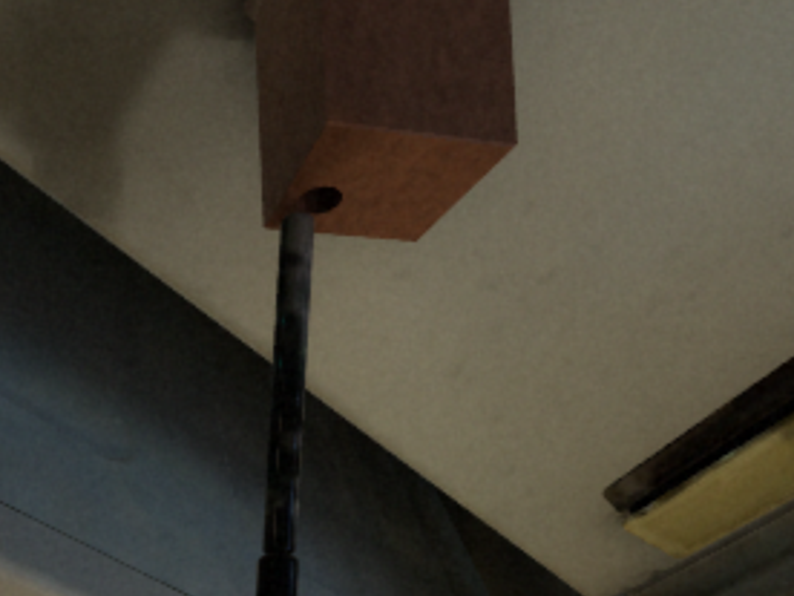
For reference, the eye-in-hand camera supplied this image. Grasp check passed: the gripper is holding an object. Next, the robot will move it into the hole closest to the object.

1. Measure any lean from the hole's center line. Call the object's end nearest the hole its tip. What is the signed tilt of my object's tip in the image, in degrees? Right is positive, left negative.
6°

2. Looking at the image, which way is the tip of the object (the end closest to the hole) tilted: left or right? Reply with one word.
right

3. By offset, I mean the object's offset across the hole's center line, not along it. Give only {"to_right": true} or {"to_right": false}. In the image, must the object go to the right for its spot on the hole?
{"to_right": true}

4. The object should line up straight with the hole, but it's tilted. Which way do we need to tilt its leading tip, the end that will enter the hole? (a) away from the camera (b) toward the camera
a
